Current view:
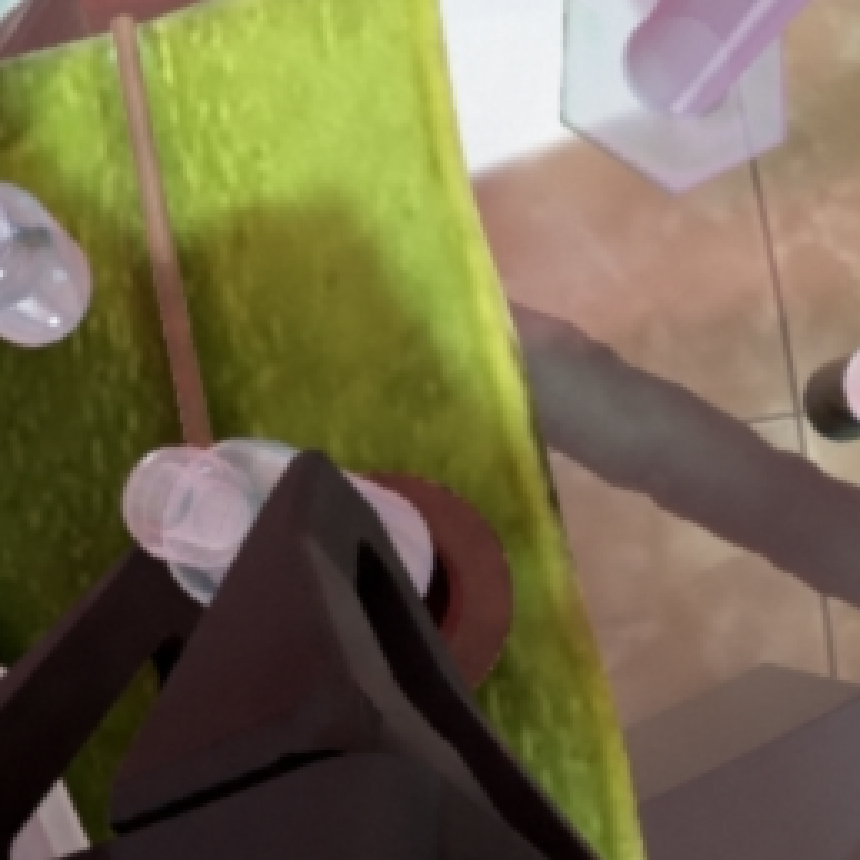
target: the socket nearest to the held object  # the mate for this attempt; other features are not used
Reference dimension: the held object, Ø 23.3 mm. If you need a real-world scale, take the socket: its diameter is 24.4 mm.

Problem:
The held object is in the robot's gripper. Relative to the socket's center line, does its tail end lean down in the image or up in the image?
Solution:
Up
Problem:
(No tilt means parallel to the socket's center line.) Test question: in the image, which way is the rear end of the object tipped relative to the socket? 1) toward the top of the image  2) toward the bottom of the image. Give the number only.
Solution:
1
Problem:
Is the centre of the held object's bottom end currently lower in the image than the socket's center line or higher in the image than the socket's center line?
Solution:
Higher
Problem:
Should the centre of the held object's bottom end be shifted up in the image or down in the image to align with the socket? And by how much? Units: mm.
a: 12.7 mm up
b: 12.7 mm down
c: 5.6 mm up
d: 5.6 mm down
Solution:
d
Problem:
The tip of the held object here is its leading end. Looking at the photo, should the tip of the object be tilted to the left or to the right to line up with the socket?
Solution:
To the left.
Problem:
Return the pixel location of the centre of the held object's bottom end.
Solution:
(367,564)
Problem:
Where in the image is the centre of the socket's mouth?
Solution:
(383,599)
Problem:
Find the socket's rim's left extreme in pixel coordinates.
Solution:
(304,599)
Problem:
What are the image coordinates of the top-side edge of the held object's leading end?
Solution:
(372,492)
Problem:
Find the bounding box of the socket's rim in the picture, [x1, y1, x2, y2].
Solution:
[304, 522, 462, 676]
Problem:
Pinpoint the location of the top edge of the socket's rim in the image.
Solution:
(383,522)
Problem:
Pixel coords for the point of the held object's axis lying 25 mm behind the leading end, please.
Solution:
(282,537)
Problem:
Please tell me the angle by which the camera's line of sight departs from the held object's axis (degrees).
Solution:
28
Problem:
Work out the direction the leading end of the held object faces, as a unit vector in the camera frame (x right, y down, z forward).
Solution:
[0.48, 0.43, 0.76]
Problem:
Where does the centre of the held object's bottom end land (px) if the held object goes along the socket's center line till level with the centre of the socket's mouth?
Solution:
(367,564)
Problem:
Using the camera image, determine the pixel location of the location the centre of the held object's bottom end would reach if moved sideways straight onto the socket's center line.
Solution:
(384,601)
